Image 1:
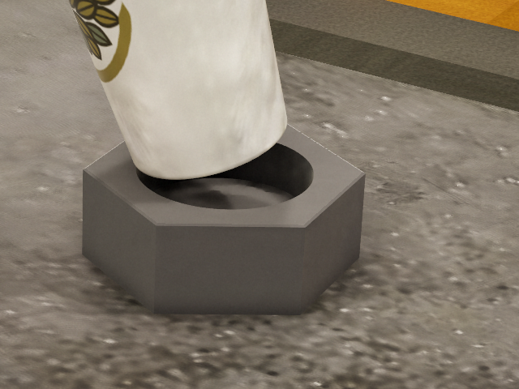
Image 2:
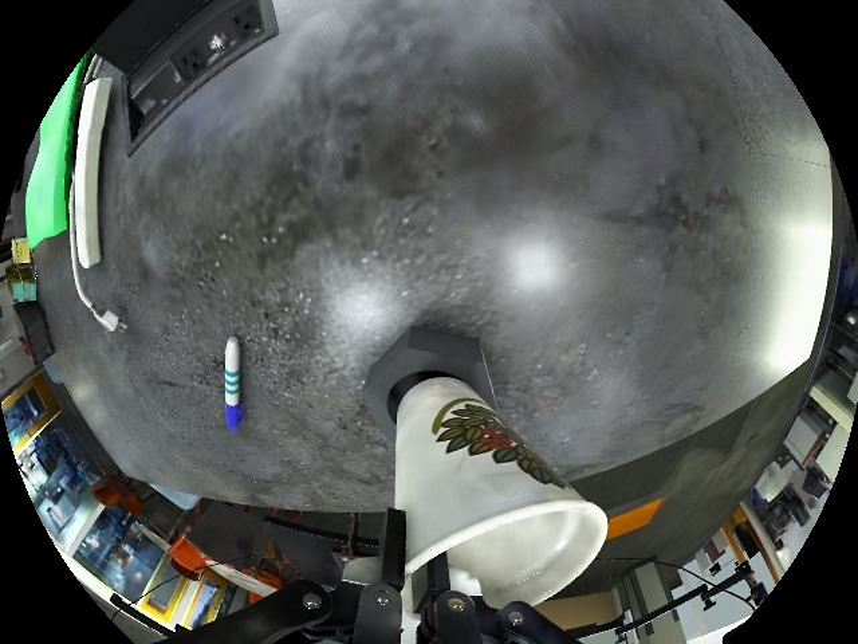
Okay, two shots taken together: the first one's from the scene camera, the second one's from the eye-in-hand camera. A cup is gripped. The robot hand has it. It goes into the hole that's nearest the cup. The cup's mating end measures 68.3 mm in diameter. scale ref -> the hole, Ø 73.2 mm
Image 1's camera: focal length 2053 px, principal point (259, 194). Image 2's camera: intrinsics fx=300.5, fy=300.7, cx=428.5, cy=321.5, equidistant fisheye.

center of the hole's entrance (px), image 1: (225, 170)
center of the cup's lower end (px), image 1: (211, 143)
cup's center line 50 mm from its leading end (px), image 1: (179, 33)
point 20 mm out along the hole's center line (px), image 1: (226, 125)
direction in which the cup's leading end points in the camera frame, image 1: [0.25, 0.87, 0.43]
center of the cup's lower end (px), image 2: (439, 414)
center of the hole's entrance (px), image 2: (431, 408)
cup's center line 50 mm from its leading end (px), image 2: (453, 451)
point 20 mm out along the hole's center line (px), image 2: (430, 424)
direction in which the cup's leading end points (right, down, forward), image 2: [-0.16, -0.20, 0.97]
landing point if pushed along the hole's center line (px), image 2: (439, 406)
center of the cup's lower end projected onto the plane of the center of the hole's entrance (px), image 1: (210, 166)
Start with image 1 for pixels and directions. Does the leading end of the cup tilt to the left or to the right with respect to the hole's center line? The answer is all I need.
right
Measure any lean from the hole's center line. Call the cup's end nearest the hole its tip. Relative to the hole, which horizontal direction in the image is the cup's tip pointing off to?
Right
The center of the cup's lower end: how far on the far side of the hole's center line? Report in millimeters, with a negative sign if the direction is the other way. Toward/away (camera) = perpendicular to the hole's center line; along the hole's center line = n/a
2.6
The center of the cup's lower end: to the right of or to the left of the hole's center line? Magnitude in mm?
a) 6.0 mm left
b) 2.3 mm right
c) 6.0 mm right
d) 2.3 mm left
a
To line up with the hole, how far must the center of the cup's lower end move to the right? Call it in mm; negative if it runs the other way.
6.0
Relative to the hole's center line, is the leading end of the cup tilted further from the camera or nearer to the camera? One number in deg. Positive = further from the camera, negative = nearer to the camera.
1
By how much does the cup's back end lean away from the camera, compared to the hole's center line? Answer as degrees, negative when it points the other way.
-1
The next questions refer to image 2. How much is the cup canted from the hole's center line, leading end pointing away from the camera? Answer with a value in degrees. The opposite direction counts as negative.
13
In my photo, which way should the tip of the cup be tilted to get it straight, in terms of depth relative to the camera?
Toward the camera
